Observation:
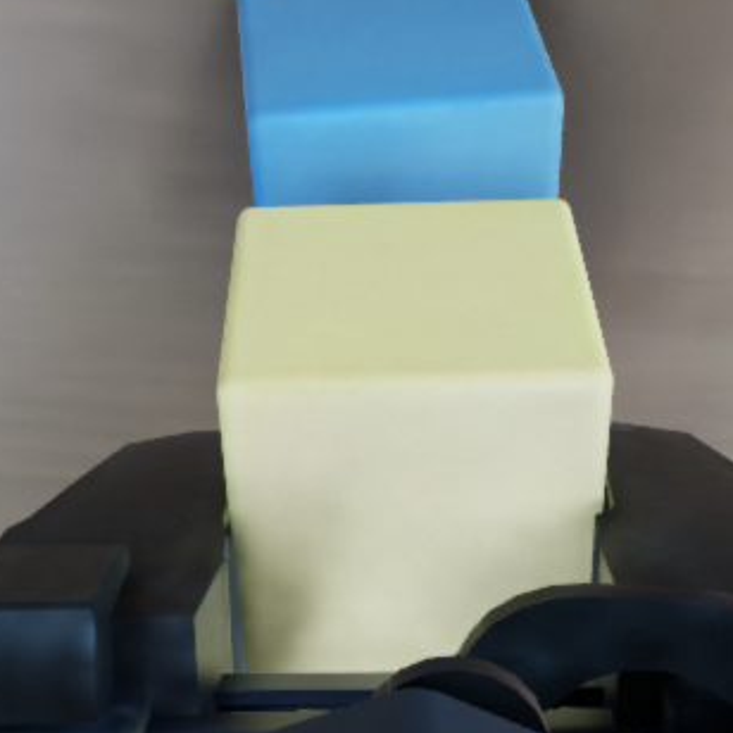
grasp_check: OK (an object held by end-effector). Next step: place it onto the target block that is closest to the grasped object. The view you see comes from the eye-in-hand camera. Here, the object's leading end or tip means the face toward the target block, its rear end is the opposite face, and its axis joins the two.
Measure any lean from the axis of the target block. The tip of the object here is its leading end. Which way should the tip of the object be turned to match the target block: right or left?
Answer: Left
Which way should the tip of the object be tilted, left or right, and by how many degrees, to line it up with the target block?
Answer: Left, 4 degrees
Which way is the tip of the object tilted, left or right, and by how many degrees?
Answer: Right, 4 degrees
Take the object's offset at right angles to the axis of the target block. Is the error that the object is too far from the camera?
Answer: Yes
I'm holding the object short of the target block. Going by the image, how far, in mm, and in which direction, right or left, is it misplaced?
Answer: 2.5 mm, left
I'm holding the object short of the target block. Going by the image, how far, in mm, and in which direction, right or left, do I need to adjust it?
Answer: 2.5 mm, right
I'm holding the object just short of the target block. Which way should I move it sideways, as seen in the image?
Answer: Right.
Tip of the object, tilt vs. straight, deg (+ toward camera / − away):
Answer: -7°
